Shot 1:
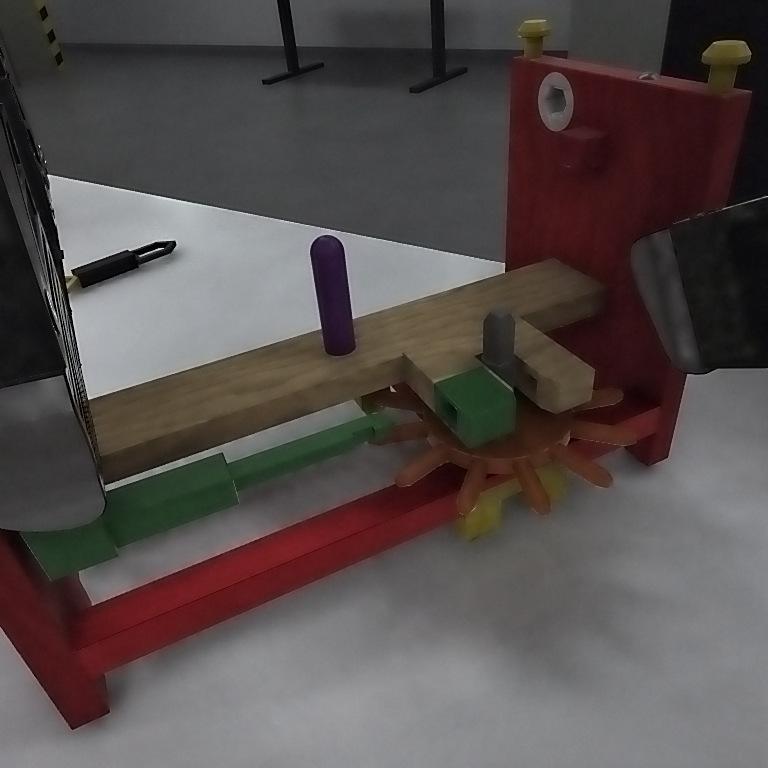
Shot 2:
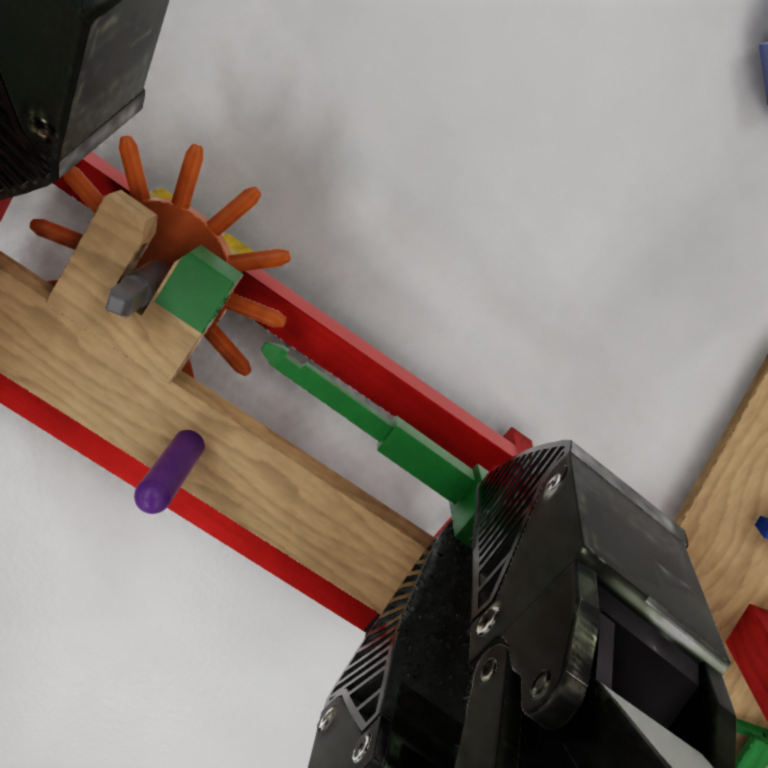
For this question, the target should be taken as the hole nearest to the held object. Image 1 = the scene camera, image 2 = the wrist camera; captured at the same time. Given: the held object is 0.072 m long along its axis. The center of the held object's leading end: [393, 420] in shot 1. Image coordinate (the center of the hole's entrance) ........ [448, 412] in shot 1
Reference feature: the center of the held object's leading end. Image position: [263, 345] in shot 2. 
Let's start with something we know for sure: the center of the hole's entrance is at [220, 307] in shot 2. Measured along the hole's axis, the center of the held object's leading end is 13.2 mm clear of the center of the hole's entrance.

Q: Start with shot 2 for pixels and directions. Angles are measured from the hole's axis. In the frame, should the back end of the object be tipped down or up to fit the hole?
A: up
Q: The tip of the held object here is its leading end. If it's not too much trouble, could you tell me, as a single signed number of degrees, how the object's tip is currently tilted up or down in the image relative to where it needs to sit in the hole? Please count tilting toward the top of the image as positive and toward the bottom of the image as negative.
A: +2°
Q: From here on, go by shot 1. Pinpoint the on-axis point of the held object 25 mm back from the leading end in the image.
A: [284, 459]
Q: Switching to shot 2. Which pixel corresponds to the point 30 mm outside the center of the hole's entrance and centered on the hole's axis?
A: [325, 377]
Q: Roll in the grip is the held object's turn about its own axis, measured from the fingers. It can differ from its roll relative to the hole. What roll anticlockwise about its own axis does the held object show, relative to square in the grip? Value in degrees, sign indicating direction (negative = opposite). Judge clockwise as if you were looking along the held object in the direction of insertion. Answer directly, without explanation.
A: -7
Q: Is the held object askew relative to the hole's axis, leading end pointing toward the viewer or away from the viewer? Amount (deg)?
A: 0°
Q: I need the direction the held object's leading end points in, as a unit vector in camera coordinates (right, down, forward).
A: [-0.80, -0.58, -0.15]
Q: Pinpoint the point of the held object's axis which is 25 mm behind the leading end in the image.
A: [349, 406]
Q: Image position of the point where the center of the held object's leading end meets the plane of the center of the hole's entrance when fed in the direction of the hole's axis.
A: [215, 313]
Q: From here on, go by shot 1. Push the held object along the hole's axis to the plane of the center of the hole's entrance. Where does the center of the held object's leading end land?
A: [446, 400]
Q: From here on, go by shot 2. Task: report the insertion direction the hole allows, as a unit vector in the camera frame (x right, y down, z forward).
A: [-0.82, -0.55, -0.16]
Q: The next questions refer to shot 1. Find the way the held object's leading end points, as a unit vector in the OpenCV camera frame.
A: [0.90, -0.30, 0.30]
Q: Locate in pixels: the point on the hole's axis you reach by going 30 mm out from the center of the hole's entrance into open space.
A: [326, 461]
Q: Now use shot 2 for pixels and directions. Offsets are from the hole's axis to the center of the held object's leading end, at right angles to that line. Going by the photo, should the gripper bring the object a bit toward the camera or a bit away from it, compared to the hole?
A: A bit away from the camera, 2.5 mm.
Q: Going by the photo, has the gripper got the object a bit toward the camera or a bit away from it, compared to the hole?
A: A bit toward the camera, 2.5 mm.
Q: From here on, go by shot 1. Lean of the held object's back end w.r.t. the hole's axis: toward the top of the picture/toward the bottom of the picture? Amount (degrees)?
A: up, 2°
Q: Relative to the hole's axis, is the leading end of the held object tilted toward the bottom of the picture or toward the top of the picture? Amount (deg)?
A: down, 2°
